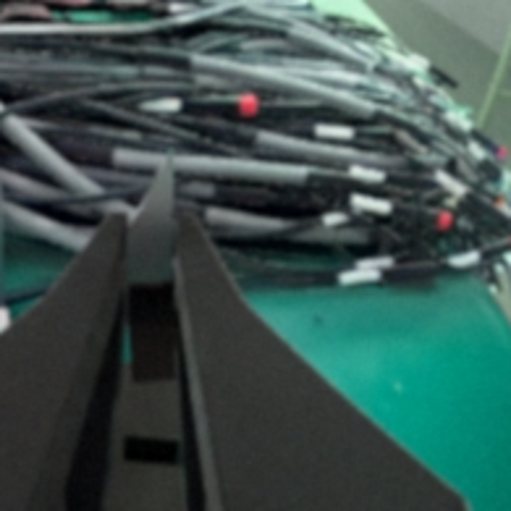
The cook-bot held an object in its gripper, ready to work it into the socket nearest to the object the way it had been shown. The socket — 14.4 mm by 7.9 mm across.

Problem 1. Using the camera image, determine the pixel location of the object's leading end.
x=154, y=377
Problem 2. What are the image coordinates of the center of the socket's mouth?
x=153, y=450
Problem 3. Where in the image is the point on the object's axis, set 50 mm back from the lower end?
x=150, y=214
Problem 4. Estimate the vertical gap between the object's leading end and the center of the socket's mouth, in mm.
22.9 mm
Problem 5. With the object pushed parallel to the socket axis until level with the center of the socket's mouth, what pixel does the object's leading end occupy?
x=138, y=428
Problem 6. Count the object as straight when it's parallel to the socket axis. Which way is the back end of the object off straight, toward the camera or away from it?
Toward the camera, by 6°.
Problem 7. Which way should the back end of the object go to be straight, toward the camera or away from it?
Away from the camera, by 6°.
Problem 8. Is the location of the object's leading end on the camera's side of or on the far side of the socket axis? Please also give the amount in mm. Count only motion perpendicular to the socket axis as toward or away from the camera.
far side, 5.5 mm
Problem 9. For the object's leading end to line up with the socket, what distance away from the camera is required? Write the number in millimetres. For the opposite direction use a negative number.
-5.5
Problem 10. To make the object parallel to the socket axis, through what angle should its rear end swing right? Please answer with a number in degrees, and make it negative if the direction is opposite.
+10
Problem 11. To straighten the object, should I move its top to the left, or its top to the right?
Top to the right
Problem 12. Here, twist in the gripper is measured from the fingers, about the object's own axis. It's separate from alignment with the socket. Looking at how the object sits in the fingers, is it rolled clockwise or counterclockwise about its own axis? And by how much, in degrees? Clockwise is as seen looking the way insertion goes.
counterclockwise, 7°
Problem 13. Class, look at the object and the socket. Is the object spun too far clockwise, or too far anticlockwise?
anticlockwise
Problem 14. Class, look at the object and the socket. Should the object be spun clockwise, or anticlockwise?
clockwise
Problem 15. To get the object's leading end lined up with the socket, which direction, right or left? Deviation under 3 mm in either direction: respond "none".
right
